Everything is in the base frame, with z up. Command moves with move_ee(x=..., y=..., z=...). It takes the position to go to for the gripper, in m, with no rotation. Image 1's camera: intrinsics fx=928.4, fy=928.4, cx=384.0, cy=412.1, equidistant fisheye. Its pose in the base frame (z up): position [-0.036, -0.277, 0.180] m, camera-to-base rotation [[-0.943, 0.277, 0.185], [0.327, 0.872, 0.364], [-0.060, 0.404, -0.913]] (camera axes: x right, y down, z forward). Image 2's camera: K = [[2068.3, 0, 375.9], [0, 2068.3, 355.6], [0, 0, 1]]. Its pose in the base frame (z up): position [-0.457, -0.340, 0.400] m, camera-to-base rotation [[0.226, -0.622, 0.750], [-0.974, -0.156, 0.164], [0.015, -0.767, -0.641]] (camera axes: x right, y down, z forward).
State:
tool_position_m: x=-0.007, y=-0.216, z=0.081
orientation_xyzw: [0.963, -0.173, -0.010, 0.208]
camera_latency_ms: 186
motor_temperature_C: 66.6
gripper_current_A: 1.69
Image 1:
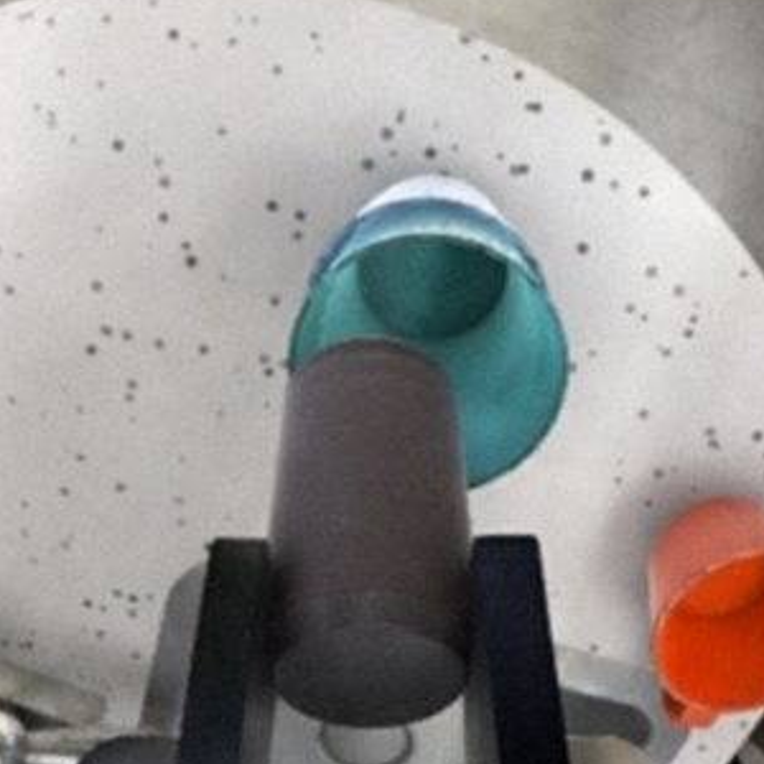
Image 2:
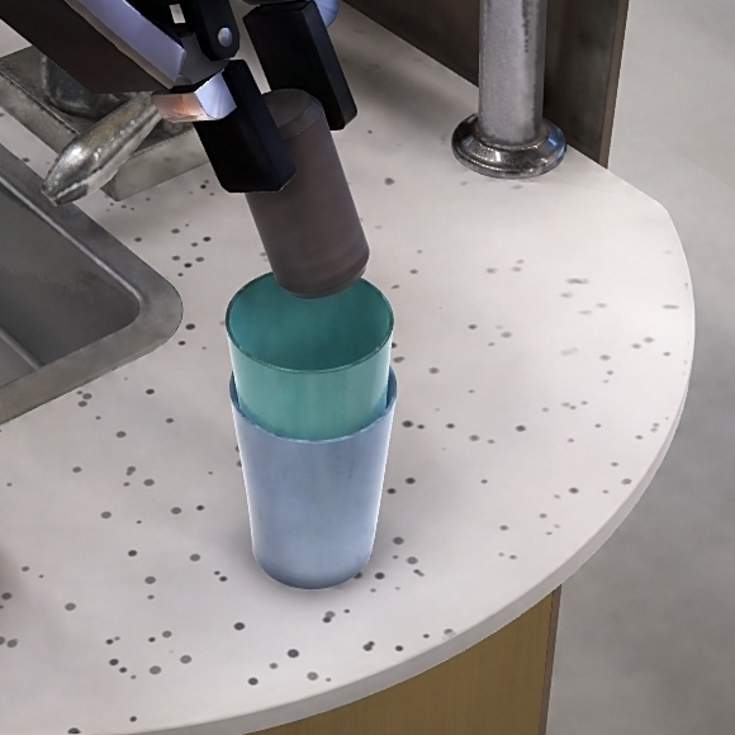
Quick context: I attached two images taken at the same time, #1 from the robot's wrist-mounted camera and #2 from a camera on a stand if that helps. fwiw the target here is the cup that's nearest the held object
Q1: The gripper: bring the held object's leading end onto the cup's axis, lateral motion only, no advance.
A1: move_ee(x=-0.016, y=-0.213, z=0.081)
